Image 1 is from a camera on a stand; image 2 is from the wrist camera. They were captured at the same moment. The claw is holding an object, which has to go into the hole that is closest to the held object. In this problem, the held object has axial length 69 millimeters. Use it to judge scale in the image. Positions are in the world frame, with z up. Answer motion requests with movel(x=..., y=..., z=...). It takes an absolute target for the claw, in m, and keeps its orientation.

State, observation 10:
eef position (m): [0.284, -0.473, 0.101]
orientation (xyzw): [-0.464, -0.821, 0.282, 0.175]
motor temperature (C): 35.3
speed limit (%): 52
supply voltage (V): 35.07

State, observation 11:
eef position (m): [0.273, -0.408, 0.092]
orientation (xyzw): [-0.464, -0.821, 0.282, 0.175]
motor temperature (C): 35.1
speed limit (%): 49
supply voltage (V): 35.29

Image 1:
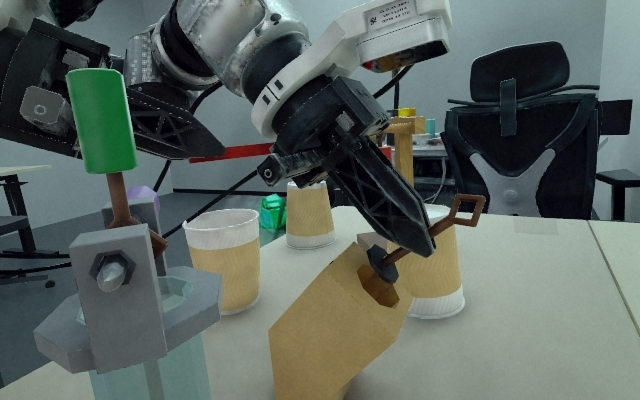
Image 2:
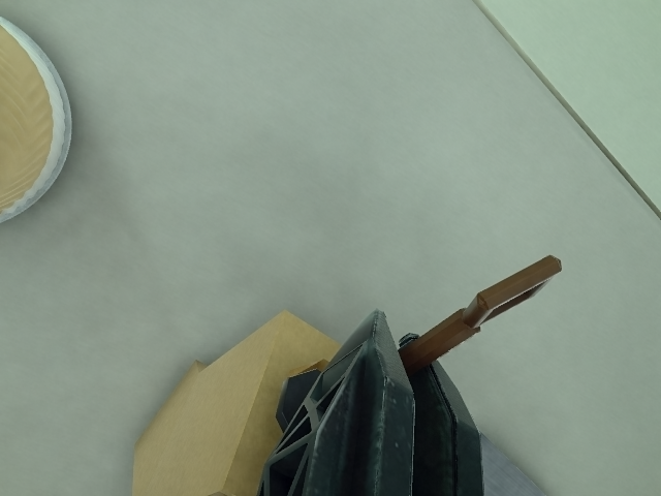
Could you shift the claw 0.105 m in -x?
movel(x=0.168, y=-0.408, z=0.092)
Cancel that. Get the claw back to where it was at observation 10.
movel(x=0.284, y=-0.473, z=0.101)
